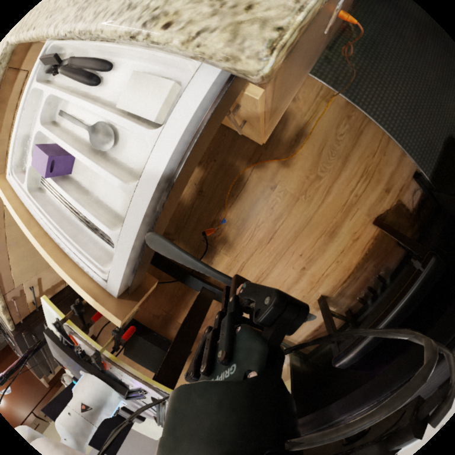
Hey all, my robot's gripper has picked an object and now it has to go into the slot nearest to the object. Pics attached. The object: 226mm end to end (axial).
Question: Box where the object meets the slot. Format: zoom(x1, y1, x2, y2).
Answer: zoom(0, 90, 230, 320)
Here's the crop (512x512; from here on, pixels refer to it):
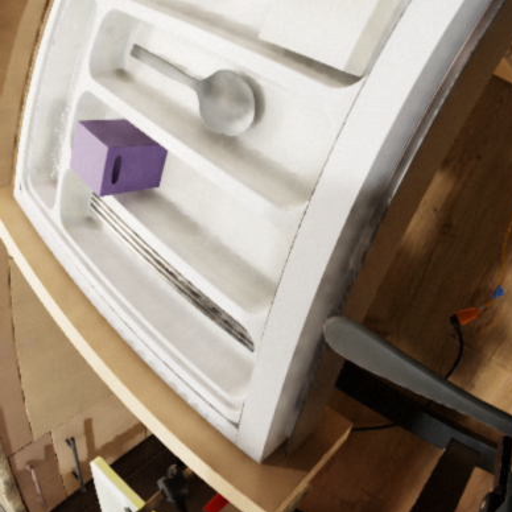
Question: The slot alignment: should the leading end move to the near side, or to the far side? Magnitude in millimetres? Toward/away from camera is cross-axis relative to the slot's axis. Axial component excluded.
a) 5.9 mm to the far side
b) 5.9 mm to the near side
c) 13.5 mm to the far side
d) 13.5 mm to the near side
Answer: c
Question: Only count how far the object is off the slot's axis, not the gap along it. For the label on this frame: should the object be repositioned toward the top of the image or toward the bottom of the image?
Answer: Bottom
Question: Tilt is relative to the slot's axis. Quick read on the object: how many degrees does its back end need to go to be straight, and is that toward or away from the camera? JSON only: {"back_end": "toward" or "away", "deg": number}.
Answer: {"back_end": "toward", "deg": 8}
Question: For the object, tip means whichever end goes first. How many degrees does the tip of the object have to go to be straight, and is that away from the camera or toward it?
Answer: 8°, away from the camera
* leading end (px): [324, 324]
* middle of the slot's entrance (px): [116, 169]
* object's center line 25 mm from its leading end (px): [371, 351]
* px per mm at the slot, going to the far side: 1.1
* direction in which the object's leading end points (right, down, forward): [-0.86, -0.50, -0.14]
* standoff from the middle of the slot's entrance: 195.9 mm
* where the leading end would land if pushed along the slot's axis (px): [108, 156]
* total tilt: 8°
